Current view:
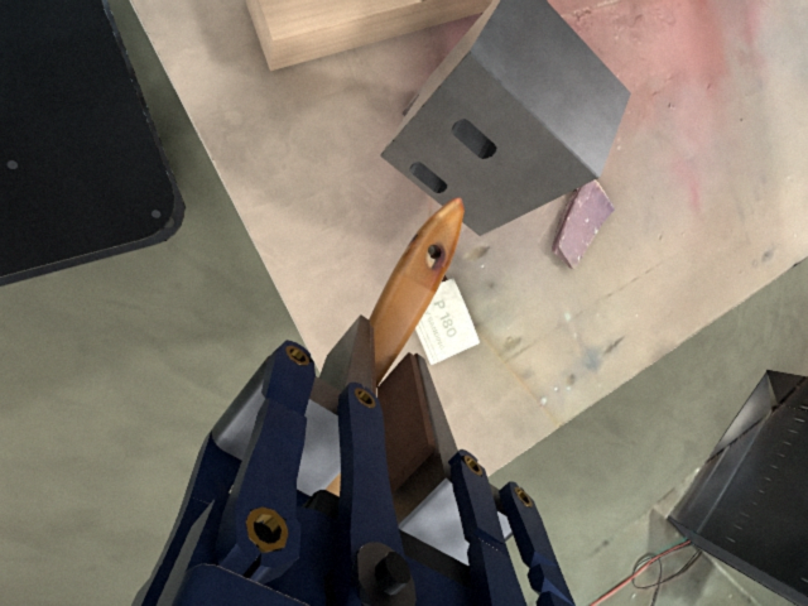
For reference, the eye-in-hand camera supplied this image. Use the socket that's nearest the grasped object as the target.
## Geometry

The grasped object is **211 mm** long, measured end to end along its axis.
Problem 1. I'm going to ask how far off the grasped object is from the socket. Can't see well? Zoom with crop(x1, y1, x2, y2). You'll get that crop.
crop(310, 20, 620, 330)
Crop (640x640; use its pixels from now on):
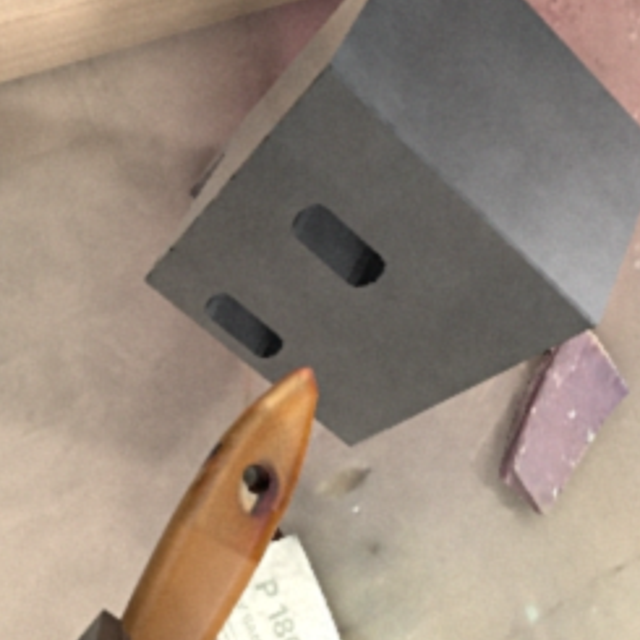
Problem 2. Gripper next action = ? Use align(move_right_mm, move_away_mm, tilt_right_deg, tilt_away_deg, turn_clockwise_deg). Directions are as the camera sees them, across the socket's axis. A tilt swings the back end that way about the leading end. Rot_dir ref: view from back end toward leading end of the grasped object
align(-7.0, -2.3, 1, -1, 0)
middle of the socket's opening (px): x=338, y=247
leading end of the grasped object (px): x=307, y=370
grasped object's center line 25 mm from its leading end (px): x=259, y=458
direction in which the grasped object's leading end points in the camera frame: [0.45, -0.83, 0.35]
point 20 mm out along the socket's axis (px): x=304, y=308
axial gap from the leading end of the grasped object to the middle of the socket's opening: 32.4 mm
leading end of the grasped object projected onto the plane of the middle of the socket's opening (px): x=361, y=268
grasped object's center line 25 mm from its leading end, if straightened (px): x=261, y=458
